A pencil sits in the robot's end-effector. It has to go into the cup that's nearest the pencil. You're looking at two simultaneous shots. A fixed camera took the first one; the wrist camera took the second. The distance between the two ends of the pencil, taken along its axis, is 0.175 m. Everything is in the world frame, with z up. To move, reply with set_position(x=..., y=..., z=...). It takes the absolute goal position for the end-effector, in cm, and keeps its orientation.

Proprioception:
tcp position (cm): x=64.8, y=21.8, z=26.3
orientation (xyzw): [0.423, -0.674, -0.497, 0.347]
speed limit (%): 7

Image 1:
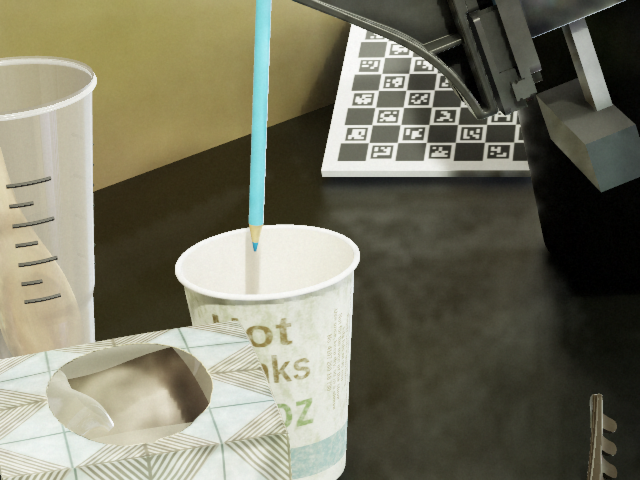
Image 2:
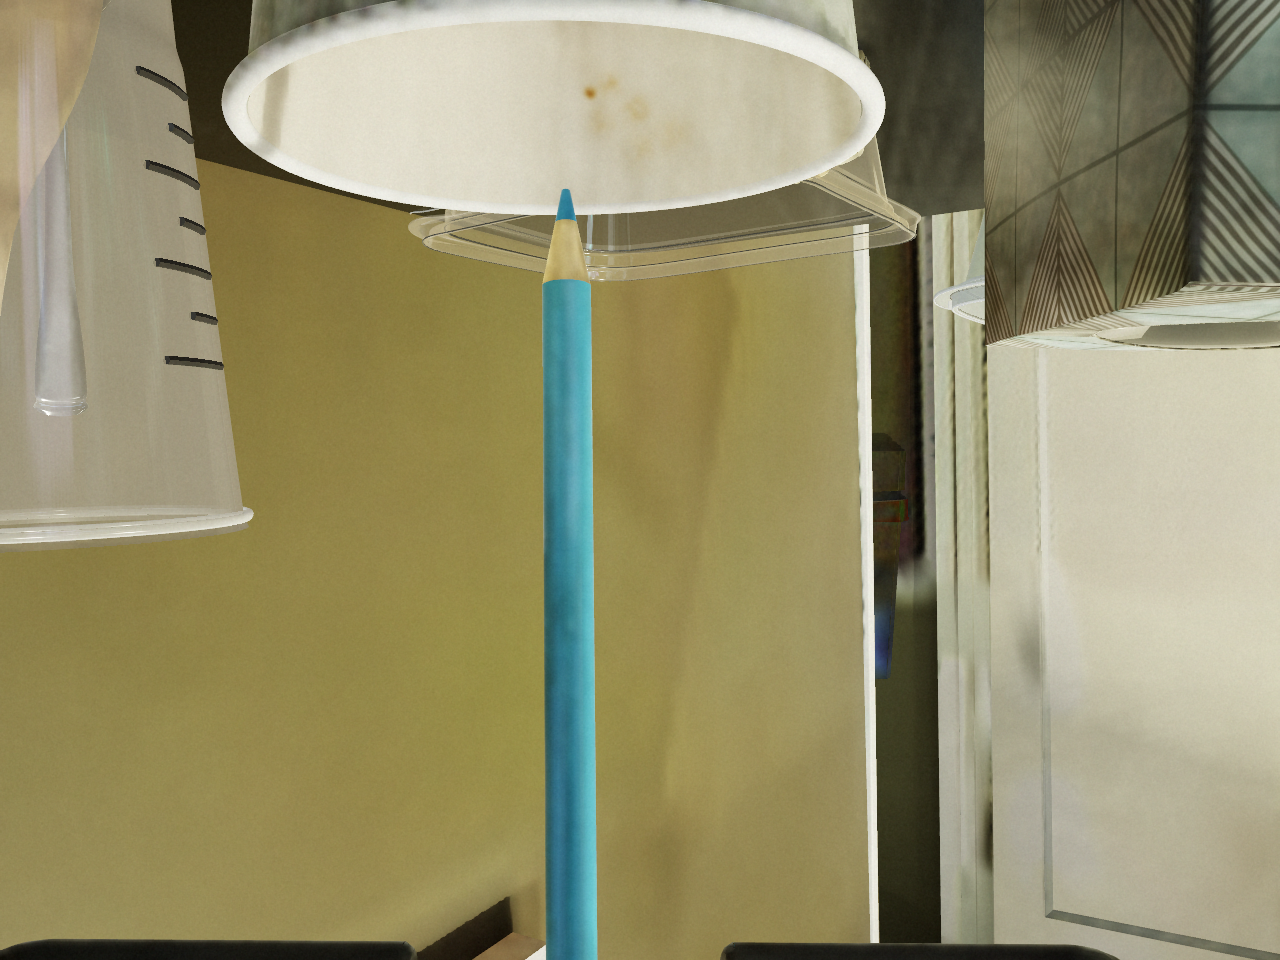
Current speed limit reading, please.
7%
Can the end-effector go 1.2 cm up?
set_position(x=64.8, y=21.8, z=27.5)
